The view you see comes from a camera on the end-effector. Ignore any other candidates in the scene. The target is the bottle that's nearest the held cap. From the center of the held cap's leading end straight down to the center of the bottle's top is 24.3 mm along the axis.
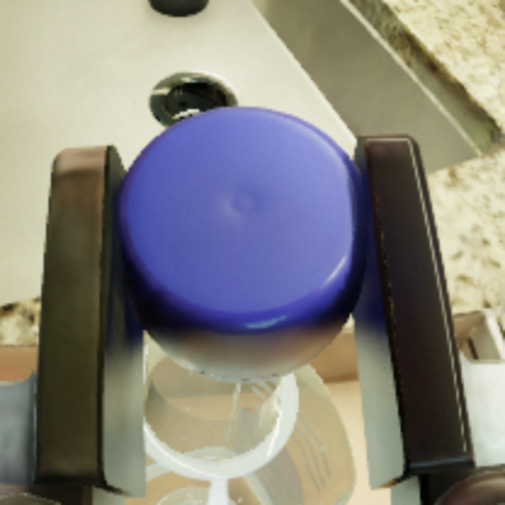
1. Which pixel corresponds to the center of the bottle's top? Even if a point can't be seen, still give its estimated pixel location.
x=215, y=355
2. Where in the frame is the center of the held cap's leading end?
x=243, y=279
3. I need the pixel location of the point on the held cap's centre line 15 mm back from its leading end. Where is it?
x=242, y=231
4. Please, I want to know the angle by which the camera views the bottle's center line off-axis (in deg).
26
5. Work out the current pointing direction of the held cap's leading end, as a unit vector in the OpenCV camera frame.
[0.01, 0.57, 0.82]
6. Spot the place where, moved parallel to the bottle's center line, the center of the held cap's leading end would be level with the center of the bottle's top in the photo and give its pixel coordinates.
x=232, y=356
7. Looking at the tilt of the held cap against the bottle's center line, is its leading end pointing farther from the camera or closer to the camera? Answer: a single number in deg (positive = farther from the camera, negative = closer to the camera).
11
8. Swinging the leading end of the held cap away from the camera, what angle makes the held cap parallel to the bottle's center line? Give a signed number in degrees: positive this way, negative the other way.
-11
